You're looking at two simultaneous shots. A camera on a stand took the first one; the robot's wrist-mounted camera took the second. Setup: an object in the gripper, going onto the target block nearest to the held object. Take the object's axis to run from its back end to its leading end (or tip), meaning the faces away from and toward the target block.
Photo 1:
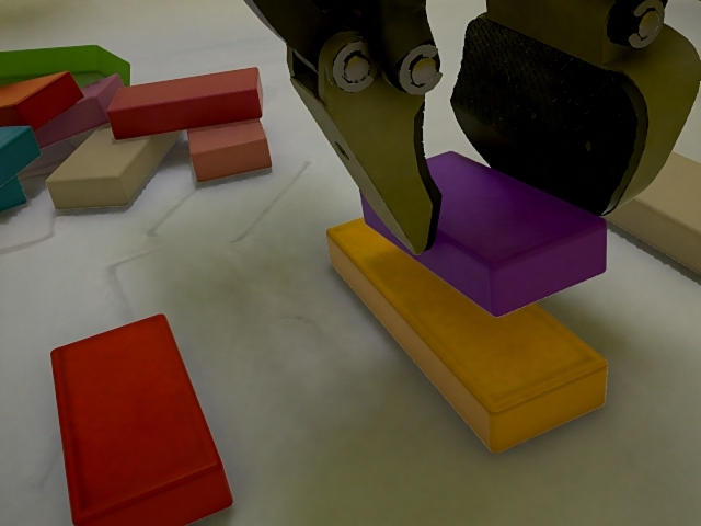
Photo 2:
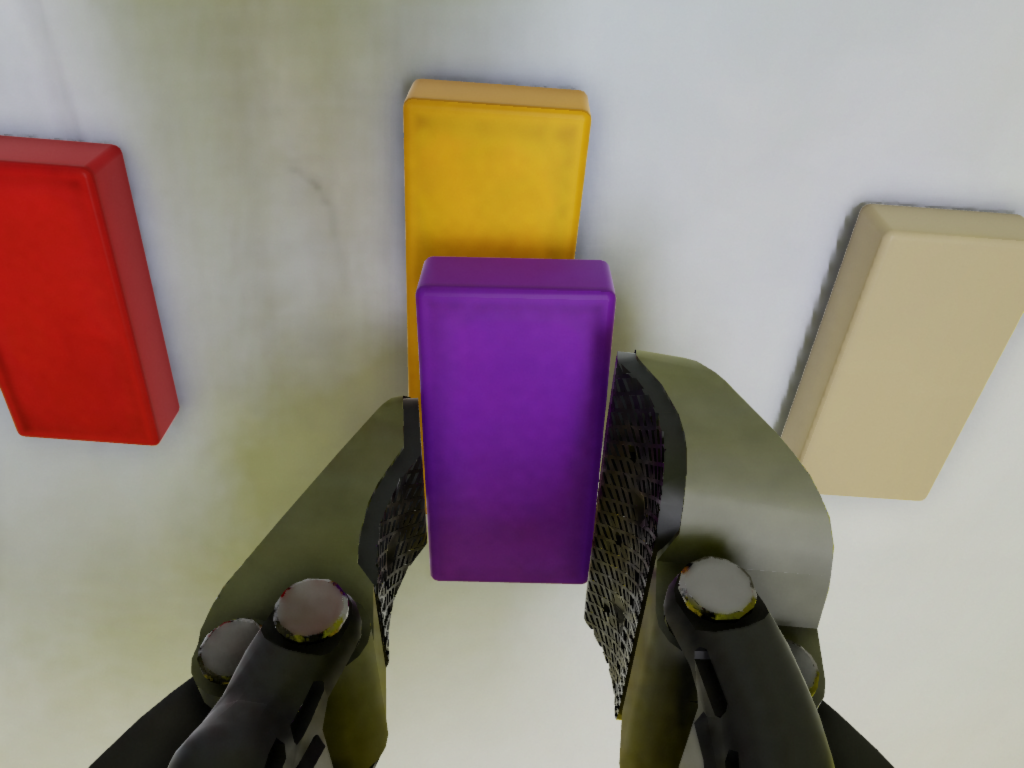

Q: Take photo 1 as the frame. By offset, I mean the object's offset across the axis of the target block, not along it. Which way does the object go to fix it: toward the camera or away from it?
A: Away from the camera, 1.7 mm.
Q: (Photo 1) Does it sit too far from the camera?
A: No.
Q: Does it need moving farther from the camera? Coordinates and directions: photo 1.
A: Yes.
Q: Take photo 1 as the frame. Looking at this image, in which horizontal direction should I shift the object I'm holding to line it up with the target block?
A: To the left.
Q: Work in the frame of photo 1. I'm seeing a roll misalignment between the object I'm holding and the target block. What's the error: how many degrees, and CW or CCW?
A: 3° CCW
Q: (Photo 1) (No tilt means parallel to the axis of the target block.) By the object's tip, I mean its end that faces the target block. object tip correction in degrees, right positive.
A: -2
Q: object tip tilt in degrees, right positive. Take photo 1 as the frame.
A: 2
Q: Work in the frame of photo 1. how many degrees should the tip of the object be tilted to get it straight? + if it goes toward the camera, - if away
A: -4°
